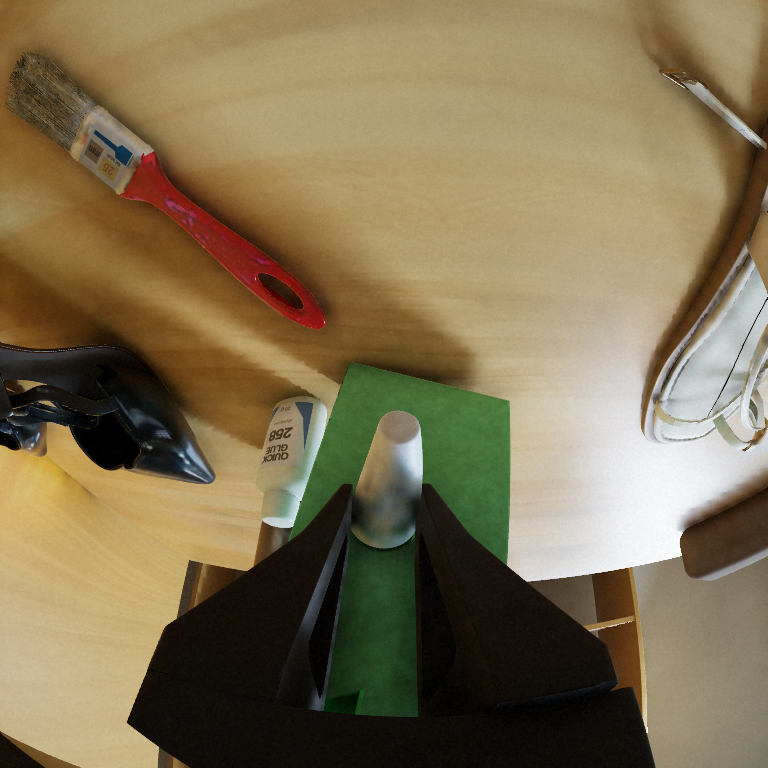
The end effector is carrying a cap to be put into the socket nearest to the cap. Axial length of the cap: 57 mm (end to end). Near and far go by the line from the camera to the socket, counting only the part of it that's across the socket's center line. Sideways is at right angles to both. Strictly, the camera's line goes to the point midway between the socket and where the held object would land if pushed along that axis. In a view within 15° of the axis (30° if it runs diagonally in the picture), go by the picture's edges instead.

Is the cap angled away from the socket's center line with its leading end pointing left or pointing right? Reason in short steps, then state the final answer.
Leading end at (382, 518)
50 mm back along its center line: (396, 441)
If it were straight, that would be at (413, 443)
The difference has a component of 16.0 px left
At about 4.44 px/mm, that's 16.0 / 4.44 = 3.6 mm
Its back end leans asin(3.6 / 50) = 4° that way, so its leading end points right
Answer: right

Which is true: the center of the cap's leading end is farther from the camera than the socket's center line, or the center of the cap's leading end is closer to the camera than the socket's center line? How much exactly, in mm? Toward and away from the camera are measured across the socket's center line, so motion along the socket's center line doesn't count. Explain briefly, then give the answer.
Leading end at (382, 518), socket at (382, 515)
Gap along the axis ≈ 9.7 mm
Pushed straight in, it lands at (379, 527)
Its miss has a component of 11.8 px closer to the camera
Scale that way ≈ 2.53 px/mm
Offset = 11.8 / 2.53 = 4.7 mm
Answer: closer, 4.7 mm
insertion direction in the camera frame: [-0.14, 0.64, 0.76]
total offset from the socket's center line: 4.7 mm
